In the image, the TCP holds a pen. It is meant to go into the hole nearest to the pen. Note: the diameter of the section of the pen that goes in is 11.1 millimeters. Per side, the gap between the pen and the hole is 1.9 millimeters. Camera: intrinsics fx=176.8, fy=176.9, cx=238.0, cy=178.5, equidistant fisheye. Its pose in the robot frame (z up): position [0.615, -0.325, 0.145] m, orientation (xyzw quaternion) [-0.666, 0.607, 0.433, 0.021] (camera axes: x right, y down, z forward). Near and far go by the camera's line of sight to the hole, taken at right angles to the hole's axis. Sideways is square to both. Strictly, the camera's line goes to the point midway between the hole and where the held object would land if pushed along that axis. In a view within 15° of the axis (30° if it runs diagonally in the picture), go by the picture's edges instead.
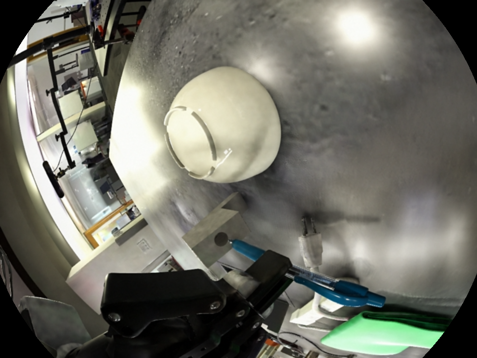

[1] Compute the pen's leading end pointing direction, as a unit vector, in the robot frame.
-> [-0.41, 0.89, -0.19]

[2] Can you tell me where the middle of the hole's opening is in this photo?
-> [221, 239]

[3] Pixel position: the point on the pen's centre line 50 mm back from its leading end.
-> [262, 257]

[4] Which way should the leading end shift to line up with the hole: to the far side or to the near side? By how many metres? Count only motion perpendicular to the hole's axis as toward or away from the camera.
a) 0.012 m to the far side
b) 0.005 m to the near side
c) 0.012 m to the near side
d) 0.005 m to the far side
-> b

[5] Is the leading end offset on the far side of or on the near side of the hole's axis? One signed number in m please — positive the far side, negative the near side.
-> 0.005

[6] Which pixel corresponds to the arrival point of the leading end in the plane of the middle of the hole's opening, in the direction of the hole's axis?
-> [226, 239]

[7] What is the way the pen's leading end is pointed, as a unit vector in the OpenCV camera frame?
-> [-0.55, 0.01, 0.84]

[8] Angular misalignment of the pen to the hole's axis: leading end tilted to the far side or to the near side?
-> Near side

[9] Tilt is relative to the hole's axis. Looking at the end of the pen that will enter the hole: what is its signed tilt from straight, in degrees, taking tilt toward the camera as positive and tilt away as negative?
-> 5°

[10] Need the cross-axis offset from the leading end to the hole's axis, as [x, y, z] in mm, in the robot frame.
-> [2.8, 2.9, 4.7]

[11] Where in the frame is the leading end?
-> [229, 240]

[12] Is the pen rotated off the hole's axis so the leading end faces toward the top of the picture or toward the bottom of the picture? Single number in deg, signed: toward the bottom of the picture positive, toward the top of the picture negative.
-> -1

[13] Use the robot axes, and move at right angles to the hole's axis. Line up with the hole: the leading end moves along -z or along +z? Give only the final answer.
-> +z

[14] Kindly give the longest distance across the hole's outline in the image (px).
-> 15 px

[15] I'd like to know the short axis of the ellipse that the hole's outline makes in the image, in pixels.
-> 13 px
